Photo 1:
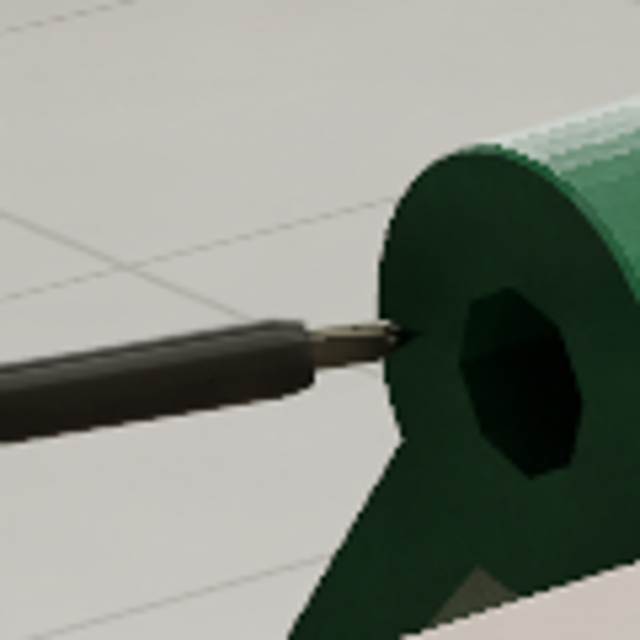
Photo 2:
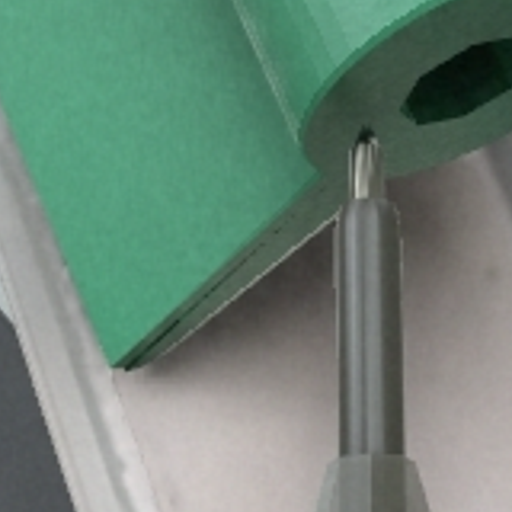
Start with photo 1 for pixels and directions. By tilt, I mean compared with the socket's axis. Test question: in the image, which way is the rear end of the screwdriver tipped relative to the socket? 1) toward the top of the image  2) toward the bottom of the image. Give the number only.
1
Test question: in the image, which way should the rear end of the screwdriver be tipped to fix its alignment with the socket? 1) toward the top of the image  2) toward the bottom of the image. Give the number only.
2
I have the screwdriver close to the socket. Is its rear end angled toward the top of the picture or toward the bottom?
Top
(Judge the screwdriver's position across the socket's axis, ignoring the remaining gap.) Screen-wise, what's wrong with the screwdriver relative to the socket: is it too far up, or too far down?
It's too far up on the screen.
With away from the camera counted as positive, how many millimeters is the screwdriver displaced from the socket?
9 mm
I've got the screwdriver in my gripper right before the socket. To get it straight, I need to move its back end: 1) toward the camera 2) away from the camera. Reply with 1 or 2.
1
